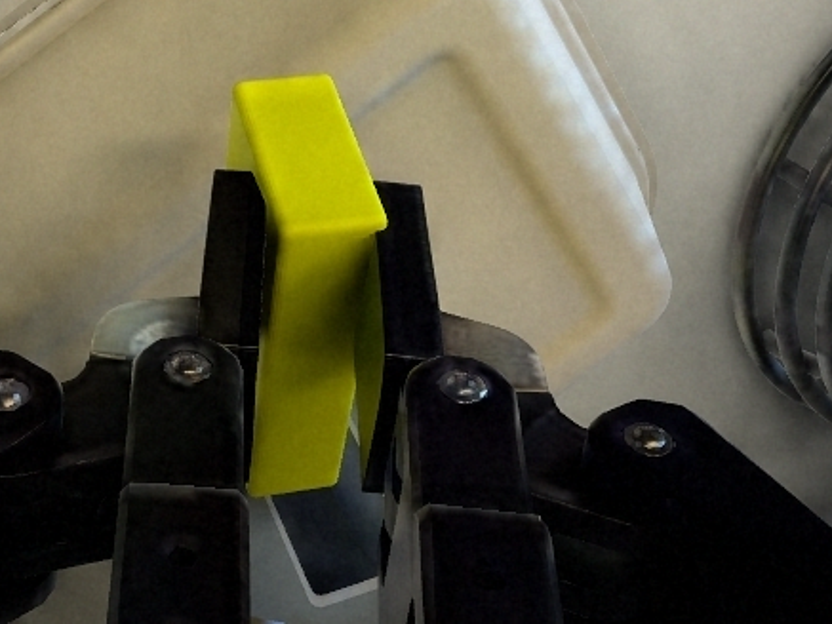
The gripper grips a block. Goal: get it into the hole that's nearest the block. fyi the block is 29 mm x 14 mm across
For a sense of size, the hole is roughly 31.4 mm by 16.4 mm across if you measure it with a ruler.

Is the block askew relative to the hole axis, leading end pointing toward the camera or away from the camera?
toward
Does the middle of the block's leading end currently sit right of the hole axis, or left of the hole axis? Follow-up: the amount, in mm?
left, 10 mm
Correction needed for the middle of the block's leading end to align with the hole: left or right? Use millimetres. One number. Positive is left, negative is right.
-10
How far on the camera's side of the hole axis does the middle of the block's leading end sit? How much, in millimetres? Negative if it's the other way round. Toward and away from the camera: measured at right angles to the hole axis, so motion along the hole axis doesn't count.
-10
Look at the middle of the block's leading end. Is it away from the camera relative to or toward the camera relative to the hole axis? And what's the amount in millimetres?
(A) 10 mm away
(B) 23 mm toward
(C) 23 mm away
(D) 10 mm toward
A
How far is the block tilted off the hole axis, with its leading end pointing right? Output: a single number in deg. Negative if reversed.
0
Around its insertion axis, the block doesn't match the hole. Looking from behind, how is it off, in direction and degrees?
Clockwise by 9°
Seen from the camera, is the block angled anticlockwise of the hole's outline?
No
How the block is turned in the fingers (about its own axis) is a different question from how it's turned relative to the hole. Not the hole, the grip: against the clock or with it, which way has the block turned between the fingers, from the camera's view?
against
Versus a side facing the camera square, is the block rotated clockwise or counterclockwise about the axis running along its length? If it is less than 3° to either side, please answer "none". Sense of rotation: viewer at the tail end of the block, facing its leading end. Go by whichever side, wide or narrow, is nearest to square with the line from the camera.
counterclockwise
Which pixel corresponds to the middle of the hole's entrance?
[324, 490]
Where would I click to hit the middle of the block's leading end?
[271, 417]
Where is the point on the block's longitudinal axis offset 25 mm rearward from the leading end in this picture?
[285, 313]
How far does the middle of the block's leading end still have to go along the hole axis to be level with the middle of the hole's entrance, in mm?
2 mm
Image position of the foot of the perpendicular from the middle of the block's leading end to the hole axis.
[325, 482]
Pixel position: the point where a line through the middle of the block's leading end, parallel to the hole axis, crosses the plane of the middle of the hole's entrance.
[270, 425]
